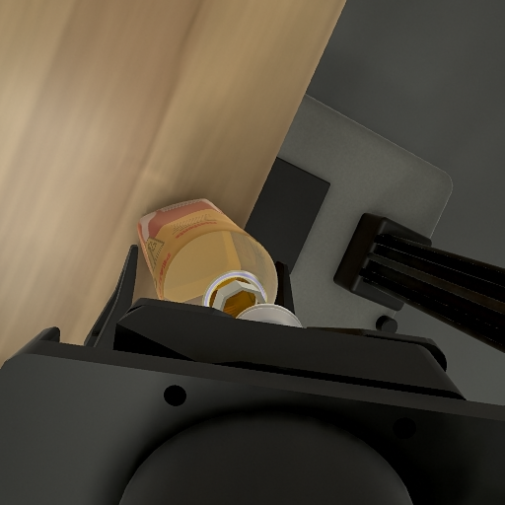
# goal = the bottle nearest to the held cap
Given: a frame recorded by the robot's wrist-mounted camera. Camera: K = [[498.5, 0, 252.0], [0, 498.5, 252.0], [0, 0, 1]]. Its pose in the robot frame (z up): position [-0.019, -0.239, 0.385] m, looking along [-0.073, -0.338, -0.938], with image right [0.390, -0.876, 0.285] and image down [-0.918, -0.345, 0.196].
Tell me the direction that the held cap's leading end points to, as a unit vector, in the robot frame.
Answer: [0.13, -0.28, -0.95]

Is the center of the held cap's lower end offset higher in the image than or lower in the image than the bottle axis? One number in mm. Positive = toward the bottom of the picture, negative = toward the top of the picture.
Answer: 0.7

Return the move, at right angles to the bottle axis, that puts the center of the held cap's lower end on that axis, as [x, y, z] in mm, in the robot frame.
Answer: [0.6, 0.5, 0.0]

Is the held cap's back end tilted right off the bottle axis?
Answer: No

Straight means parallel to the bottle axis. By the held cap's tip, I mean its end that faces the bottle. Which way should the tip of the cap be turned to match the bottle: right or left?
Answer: Left
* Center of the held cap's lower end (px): (266, 340)
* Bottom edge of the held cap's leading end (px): (266, 375)
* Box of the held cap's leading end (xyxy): [228, 303, 305, 375]
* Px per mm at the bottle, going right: 2.2
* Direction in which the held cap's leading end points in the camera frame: [0.03, -0.21, 0.98]
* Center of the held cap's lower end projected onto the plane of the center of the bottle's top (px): (244, 314)
